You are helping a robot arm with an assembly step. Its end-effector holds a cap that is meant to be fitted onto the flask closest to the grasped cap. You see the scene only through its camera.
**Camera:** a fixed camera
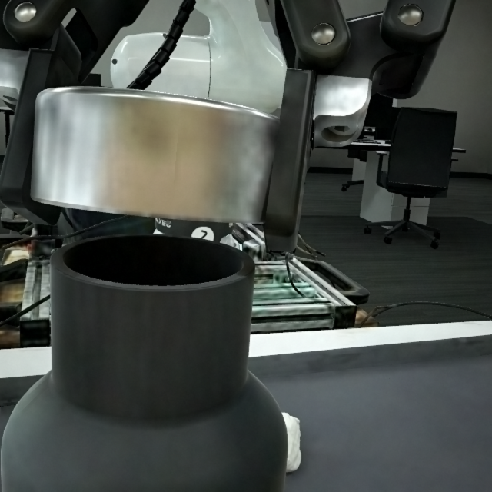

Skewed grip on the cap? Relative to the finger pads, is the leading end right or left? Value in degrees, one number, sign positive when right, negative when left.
0.3
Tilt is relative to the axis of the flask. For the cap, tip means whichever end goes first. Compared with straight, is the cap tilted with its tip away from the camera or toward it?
It's tilted with its tip toward the camera.
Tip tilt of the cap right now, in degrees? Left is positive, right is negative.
+2.9°
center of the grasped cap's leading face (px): (157, 209)
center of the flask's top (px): (155, 256)
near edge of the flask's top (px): (154, 290)
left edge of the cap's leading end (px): (32, 198)
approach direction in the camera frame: [-0.07, 0.97, 0.25]
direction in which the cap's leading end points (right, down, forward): [-0.10, 0.99, 0.10]
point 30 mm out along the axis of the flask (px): (159, 129)
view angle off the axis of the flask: 74.1 degrees
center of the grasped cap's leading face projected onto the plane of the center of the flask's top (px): (155, 256)
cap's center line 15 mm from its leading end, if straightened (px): (159, 145)
